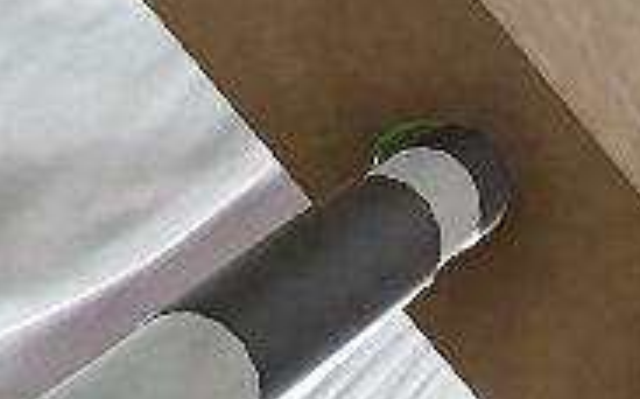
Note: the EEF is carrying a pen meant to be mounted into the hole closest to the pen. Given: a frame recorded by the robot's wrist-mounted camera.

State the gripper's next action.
Swing the pen's back end 3° to the right and 5° toward the bottom of the picture, pivoting on its leading end. Shift the pen 3.0 mm to the left and 2.3 mm toward the bottom of the picture. Then guide it straight in.
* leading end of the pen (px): [458, 178]
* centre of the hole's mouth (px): [433, 188]
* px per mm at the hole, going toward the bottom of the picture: 10.9
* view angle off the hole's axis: 28°
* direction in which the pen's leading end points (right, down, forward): [0.35, -0.22, 0.91]
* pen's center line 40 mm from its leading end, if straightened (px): [277, 397]
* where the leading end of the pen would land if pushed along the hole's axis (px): [467, 166]
